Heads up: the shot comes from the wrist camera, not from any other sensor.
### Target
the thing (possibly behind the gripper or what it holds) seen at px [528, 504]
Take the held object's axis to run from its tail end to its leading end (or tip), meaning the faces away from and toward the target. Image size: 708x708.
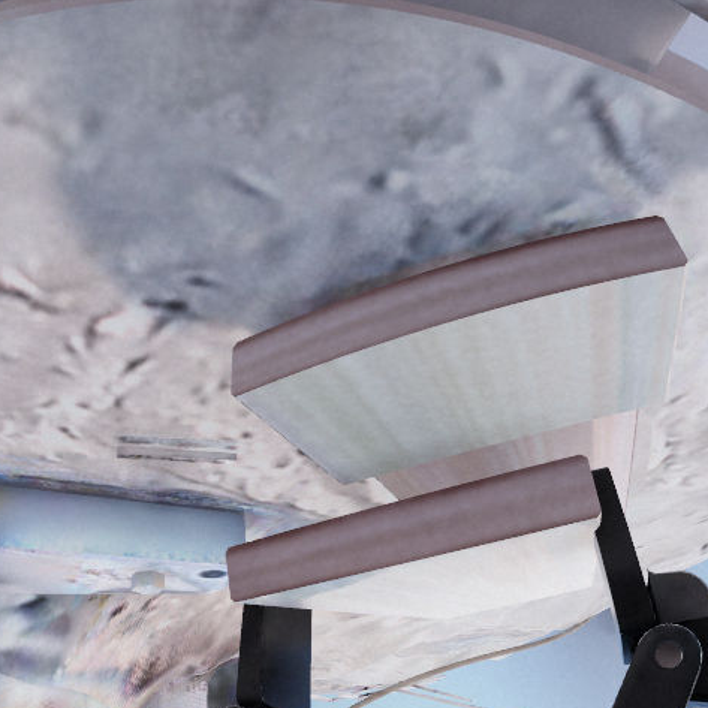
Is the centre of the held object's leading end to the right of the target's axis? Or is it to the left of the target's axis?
Left
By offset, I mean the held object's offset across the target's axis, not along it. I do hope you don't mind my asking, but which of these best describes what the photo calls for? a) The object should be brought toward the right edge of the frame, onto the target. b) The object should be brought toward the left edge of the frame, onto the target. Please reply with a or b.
a
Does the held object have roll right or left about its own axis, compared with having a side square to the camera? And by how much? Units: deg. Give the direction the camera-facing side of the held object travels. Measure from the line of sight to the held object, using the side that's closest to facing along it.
Left, 10 deg
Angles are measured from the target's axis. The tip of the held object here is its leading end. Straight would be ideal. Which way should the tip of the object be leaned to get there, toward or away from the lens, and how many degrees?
Away from the lens, 6°
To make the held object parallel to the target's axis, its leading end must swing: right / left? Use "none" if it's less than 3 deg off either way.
none
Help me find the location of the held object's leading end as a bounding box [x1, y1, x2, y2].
[224, 452, 588, 596]
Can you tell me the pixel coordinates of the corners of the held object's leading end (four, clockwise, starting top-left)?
(224, 548), (586, 452), (588, 562), (439, 596)
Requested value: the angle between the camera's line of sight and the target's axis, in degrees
71 deg
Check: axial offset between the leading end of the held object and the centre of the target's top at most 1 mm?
No
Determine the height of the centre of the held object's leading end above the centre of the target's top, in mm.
17.2 mm
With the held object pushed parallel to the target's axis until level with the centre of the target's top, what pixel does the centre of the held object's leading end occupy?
(469, 511)
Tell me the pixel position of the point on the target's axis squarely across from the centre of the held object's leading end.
(538, 550)
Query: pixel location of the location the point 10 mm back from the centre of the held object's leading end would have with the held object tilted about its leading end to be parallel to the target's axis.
(483, 587)
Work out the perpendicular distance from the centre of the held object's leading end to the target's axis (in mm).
21.9 mm
